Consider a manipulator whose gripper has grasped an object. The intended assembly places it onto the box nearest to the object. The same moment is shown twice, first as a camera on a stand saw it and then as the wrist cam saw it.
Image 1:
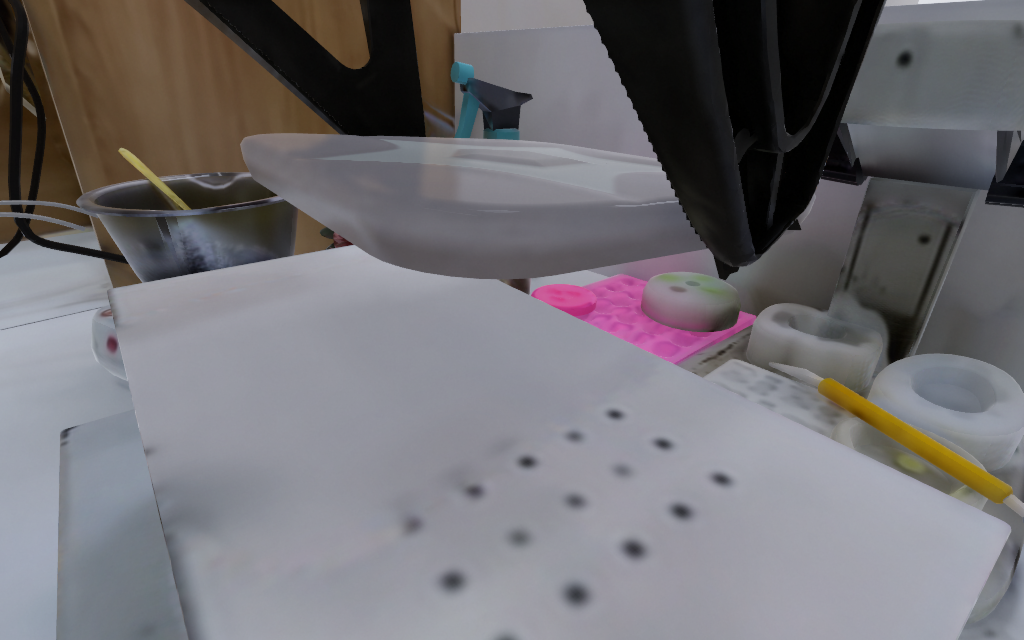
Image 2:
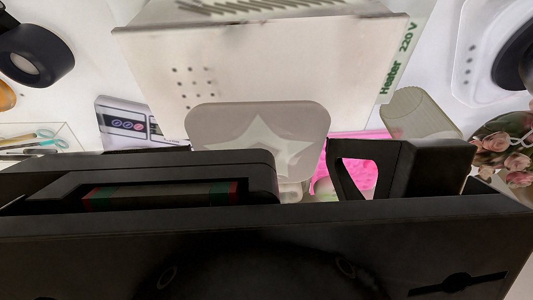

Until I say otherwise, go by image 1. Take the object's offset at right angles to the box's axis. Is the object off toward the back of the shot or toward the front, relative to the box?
Toward the back
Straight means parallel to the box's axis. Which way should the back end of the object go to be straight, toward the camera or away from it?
Toward the camera, by 2.0°.
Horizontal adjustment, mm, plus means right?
-19.6 mm
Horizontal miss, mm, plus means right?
19.6 mm
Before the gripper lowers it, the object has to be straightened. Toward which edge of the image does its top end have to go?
Left
